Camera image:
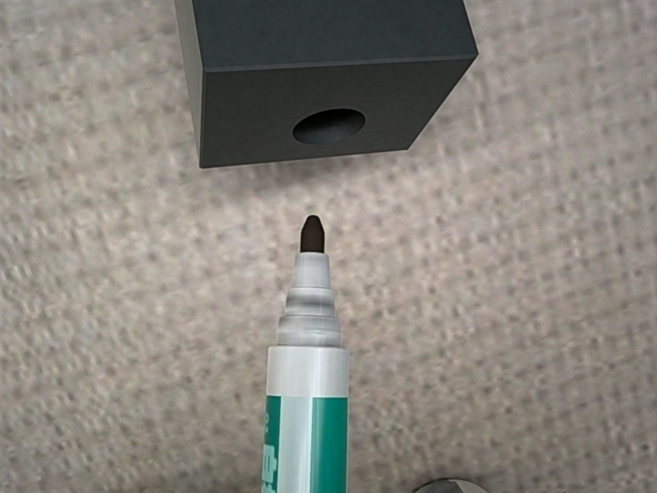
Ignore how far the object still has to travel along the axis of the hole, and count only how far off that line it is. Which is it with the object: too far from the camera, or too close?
Too close to the camera, 5.4 mm.
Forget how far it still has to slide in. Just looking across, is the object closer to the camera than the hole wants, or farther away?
closer
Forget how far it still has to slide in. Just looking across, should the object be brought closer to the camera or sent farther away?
farther away
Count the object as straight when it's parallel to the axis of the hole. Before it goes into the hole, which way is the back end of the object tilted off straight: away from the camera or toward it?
The back end is tilted 2° away from the camera.
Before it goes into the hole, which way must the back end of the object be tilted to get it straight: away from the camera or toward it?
The back end must be tilted 2° toward the camera.
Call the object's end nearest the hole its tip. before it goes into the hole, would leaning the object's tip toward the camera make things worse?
yes
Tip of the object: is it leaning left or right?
Right.
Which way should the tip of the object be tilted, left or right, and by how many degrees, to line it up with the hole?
Left, 13 degrees
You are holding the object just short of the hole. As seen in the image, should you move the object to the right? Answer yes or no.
Yes
